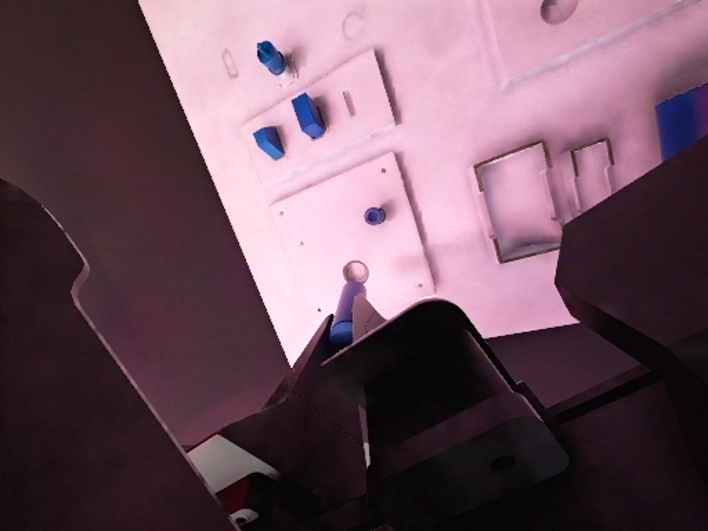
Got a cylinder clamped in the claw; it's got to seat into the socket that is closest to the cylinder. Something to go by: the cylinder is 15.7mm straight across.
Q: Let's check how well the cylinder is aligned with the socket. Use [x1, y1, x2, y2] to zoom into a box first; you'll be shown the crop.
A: [290, 230, 430, 370]
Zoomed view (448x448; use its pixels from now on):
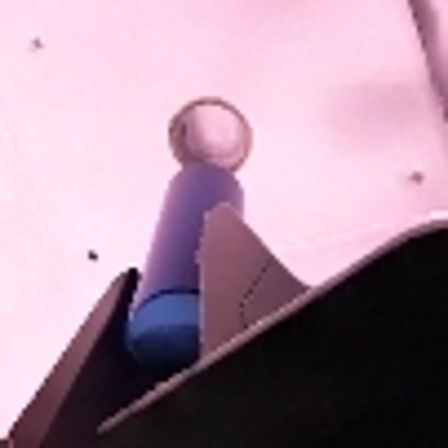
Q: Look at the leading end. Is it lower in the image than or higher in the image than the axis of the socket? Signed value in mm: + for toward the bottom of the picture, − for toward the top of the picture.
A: -1
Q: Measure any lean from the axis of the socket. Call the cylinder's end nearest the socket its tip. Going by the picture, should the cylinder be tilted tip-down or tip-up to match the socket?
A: tip-down
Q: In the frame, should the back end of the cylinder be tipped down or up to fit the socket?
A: up
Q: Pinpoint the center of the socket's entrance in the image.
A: [210, 139]
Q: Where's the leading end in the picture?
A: [204, 199]
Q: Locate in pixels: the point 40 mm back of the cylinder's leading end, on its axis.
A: [188, 305]
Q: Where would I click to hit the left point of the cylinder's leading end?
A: [164, 198]
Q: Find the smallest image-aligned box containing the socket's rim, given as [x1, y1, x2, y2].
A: [175, 104, 245, 173]
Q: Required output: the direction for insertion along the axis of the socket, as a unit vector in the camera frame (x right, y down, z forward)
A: [0.26, -0.23, 0.94]
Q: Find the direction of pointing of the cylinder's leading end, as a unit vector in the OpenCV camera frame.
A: [0.06, -0.28, 0.96]
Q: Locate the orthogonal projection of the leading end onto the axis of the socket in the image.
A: [150, 199]
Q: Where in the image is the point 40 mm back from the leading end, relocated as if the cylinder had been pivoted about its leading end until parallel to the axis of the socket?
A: [134, 288]
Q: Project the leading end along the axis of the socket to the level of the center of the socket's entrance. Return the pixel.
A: [253, 138]
